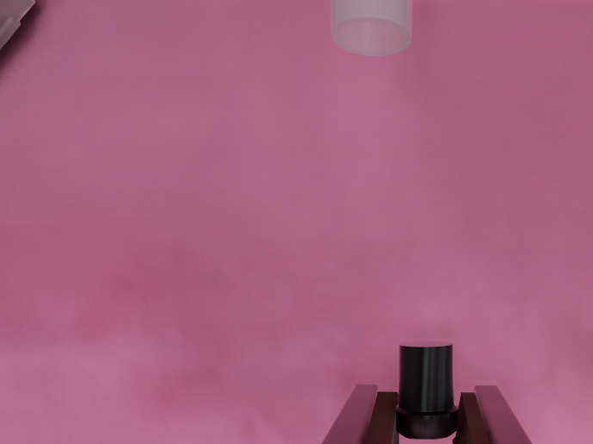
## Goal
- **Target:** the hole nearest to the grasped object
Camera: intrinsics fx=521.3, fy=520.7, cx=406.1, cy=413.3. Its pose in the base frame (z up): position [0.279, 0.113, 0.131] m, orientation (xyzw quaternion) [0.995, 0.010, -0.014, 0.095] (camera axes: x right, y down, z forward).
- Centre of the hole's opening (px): (371, 38)
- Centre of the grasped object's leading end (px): (425, 343)
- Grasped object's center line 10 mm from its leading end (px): (426, 418)
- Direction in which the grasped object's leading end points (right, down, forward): [-0.02, -0.97, -0.24]

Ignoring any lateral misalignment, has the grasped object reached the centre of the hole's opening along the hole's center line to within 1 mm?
No
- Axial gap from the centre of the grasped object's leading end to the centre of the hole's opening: 35.8 mm
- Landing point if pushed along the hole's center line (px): (434, 28)

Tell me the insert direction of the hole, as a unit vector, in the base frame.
[0.00, 1.00, 0.03]

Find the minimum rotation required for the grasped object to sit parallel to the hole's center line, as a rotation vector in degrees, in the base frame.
[-1, 0, -2]

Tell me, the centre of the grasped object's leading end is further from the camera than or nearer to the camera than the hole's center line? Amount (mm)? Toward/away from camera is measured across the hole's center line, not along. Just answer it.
Nearer, 2.6 mm

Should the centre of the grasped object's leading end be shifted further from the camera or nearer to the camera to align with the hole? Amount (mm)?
Further, 2.6 mm

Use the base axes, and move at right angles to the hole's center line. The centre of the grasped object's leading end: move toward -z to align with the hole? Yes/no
Yes
